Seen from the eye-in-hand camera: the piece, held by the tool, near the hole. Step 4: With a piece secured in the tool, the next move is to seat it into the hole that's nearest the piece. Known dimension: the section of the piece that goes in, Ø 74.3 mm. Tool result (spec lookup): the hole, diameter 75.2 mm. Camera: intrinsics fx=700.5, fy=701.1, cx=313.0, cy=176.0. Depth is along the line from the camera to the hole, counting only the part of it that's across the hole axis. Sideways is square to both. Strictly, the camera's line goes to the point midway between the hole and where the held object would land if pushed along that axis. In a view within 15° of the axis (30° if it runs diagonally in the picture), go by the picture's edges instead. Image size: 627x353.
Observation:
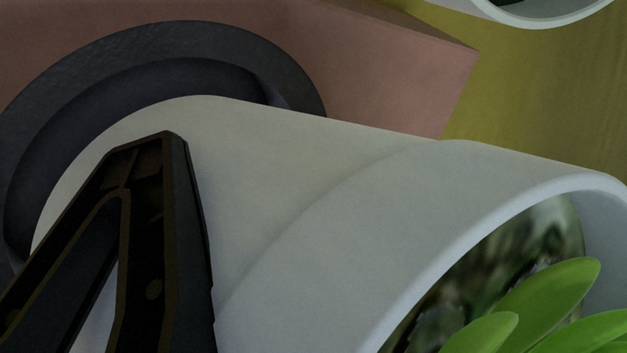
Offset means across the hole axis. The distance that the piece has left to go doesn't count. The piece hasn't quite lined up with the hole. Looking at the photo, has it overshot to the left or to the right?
It has overshot to the left.
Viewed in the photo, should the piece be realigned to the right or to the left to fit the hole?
Right
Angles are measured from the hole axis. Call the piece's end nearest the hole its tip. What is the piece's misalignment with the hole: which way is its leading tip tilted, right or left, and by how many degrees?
Left, 12 degrees
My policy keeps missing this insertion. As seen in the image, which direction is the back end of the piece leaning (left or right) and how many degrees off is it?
Right, 12 degrees
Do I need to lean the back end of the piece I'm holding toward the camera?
No.
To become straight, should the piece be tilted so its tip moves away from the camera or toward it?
It should be tilted so its tip moves toward the camera.
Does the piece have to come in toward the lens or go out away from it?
in
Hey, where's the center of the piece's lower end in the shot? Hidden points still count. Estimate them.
(179, 242)
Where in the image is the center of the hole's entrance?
(170, 204)
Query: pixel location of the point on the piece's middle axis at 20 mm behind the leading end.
(228, 278)
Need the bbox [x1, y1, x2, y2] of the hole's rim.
[3, 57, 303, 328]
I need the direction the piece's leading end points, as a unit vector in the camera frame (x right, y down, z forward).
[-0.65, -0.32, 0.69]
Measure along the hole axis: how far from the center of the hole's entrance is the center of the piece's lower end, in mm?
12 mm
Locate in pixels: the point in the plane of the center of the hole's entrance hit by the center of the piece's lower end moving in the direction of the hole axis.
(161, 215)
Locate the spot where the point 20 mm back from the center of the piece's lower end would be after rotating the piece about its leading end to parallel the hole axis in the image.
(215, 294)
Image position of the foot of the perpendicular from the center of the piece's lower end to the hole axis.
(188, 230)
